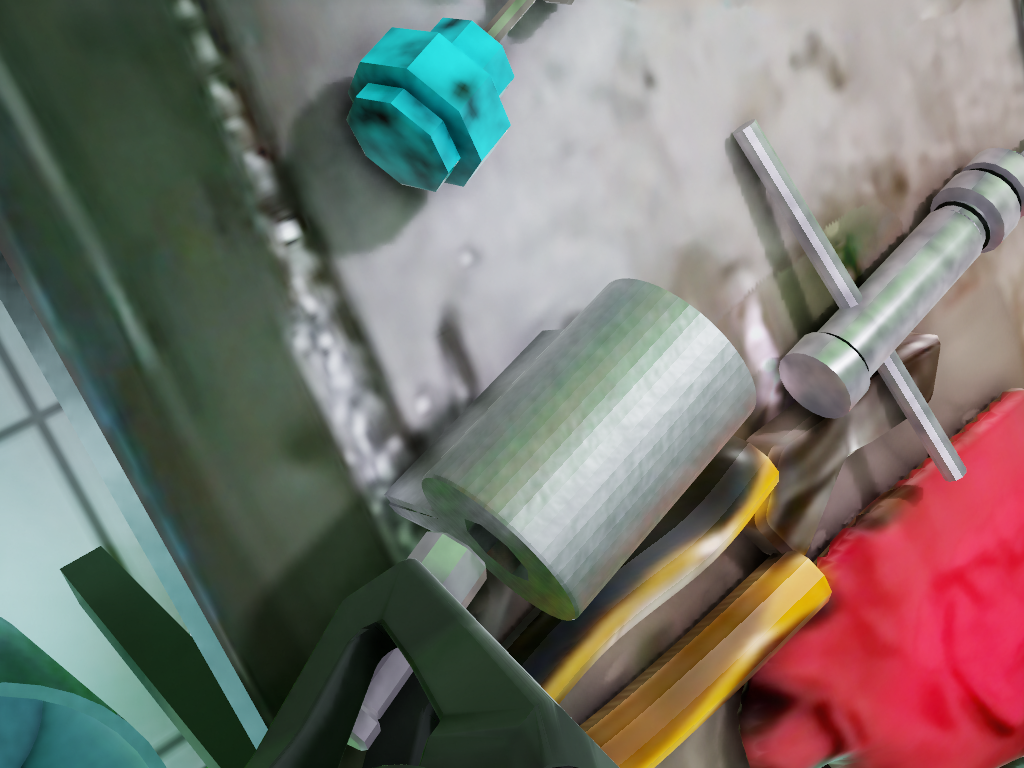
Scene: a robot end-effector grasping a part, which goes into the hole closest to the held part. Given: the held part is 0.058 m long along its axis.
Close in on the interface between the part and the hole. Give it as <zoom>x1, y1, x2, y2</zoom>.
<zoom>320, 430, 590, 700</zoom>
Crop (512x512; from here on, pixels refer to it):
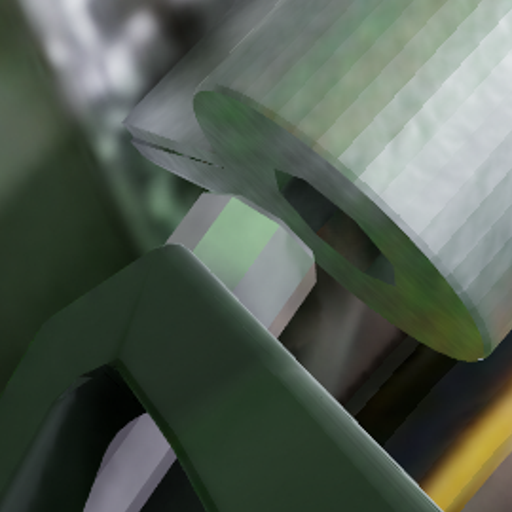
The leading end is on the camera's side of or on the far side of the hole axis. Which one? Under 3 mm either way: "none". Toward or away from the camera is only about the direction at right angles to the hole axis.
Camera's side
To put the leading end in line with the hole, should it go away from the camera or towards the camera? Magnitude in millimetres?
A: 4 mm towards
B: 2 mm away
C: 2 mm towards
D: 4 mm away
D
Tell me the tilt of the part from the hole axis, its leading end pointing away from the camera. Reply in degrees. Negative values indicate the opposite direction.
6
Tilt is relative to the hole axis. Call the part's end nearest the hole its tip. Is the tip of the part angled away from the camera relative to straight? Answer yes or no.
yes
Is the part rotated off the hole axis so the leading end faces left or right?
Left
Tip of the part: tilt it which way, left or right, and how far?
7° to the right
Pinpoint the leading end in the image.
[264, 231]
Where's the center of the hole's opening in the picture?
[334, 227]
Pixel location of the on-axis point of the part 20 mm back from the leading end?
[125, 424]
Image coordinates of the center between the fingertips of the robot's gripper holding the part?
[169, 342]
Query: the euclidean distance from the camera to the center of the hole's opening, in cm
19.3 cm
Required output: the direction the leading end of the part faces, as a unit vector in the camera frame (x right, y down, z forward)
[0.54, -0.72, 0.43]
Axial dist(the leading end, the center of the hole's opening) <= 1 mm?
No
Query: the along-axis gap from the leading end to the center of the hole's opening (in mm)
5 mm
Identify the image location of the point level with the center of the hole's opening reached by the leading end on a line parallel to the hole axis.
[305, 186]
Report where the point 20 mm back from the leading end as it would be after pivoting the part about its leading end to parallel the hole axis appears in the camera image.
[101, 408]
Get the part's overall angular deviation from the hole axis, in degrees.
9 deg
